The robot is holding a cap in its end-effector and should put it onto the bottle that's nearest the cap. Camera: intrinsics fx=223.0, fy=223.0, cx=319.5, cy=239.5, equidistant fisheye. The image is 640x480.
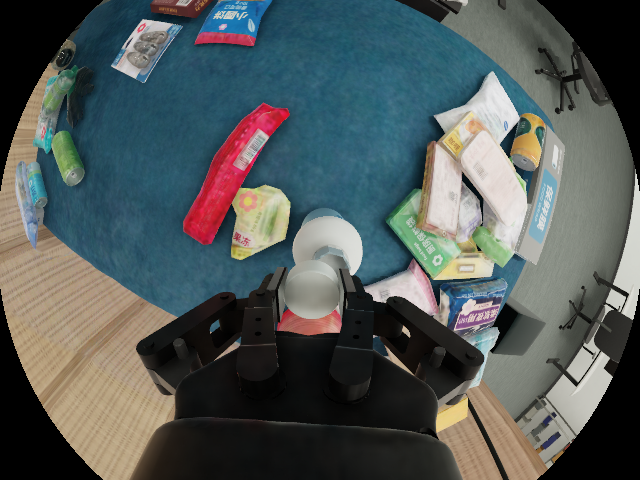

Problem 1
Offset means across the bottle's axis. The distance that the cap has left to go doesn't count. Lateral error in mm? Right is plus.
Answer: -14.4 mm
